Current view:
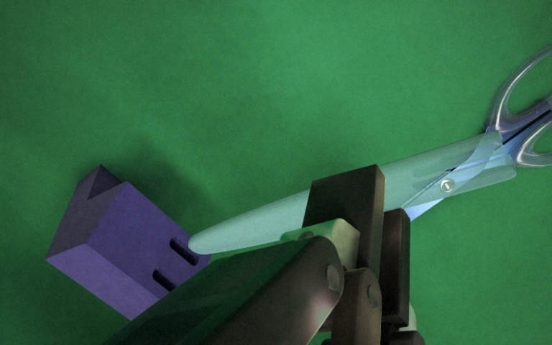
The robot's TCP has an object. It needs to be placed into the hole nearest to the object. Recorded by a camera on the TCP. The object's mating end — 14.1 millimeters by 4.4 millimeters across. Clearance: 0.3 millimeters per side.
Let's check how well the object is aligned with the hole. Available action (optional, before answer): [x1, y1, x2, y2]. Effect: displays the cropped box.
[160, 170, 310, 320]
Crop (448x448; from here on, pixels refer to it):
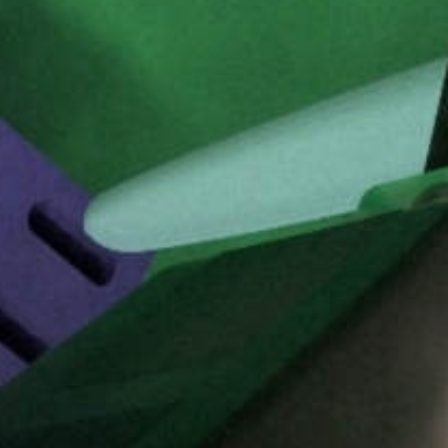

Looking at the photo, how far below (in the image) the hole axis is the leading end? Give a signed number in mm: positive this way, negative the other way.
-1

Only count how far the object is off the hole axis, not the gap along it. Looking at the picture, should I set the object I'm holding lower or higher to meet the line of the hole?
lower

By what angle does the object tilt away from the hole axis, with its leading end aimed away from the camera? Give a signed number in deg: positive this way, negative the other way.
-10

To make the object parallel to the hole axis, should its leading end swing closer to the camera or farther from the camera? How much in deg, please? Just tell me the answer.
Farther, 10 deg

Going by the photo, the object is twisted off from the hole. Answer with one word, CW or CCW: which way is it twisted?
CCW

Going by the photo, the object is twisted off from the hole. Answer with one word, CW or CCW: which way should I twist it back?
CW

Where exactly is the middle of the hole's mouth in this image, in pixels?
[72, 242]

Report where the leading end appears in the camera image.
[91, 230]

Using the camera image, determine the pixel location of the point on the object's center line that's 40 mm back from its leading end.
[354, 152]

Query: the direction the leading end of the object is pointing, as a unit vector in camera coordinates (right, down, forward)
[-0.82, 0.29, 0.49]

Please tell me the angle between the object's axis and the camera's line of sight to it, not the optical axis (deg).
49 deg

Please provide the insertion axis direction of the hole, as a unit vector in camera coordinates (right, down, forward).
[-0.73, 0.28, 0.62]

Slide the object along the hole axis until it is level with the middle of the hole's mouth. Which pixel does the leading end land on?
[71, 236]

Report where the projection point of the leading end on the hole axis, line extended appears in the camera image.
[92, 237]
